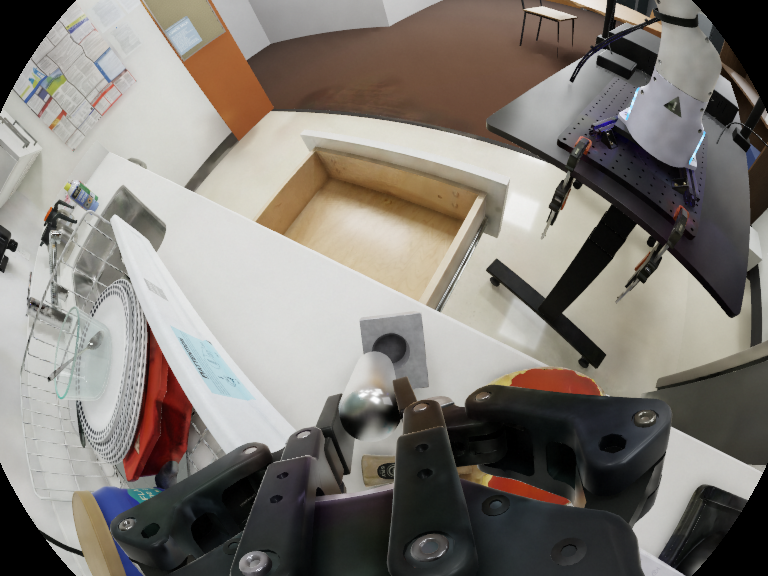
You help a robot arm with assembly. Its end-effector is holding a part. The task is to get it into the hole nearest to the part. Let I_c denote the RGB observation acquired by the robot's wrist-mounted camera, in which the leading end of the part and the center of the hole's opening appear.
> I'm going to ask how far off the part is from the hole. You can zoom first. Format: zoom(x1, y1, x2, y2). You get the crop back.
zoom(310, 320, 430, 440)
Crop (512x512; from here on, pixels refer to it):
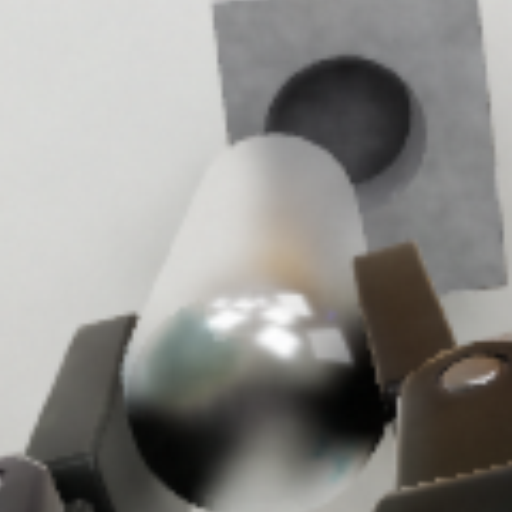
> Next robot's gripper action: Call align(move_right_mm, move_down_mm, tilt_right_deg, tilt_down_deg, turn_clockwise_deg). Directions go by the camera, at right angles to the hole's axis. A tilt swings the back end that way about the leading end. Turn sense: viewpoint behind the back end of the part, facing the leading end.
align(12.1, -9.3, 2, 1, 0)
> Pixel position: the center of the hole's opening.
(345, 136)
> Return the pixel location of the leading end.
(276, 211)
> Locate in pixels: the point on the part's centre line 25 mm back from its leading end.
(272, 247)
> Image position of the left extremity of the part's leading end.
(196, 210)
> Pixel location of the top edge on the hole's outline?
(345, 56)
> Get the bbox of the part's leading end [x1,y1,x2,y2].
[197, 133, 355, 286]
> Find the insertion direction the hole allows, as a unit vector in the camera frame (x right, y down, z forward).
[-0.04, 0.05, 1.00]
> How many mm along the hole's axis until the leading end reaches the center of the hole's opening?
Can't tell exactly from nearly end-on: about 9 to 31 mm. A look from the side would help.
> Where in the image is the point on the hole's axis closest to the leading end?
(351, 154)
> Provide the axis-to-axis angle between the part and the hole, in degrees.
2
